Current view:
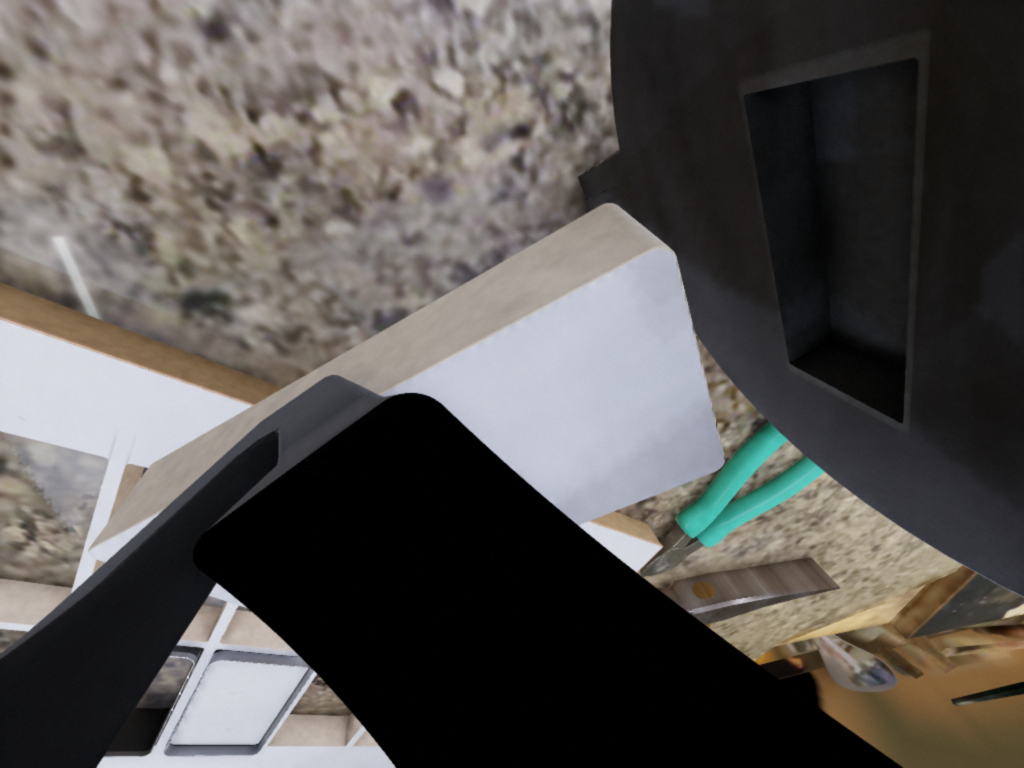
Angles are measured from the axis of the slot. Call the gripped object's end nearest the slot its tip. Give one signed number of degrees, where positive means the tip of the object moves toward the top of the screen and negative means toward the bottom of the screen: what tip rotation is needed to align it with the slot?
6
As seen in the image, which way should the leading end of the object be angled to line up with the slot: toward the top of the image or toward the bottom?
top
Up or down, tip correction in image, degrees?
Up 6°
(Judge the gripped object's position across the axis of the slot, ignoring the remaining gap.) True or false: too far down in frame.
False
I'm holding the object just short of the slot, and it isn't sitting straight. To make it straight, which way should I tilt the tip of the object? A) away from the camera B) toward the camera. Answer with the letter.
A
